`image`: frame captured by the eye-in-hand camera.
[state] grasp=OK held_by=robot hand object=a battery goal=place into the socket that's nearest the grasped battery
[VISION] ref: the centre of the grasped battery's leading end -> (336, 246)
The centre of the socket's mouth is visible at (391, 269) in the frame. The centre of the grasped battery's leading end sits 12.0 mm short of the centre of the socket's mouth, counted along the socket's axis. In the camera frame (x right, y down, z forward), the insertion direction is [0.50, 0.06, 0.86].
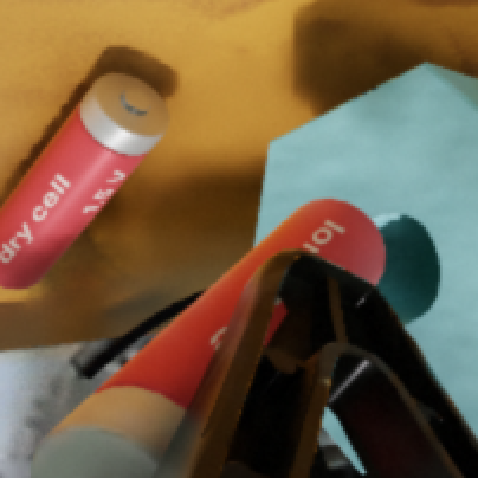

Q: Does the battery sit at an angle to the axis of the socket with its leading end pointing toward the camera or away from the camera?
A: Away

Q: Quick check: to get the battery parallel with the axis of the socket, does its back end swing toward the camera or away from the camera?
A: Away

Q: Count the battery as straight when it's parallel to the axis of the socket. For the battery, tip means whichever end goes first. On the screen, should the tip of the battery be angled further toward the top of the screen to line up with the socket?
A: No

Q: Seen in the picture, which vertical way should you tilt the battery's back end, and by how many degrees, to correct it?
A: Up, 22.0°

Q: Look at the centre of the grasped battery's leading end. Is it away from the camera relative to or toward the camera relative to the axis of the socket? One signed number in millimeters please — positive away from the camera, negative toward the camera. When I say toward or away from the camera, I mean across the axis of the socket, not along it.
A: 1
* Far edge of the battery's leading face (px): (288, 254)
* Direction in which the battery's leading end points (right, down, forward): [0.27, -0.29, 0.92]
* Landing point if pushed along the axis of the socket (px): (383, 243)
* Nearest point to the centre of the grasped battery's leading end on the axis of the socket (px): (344, 274)
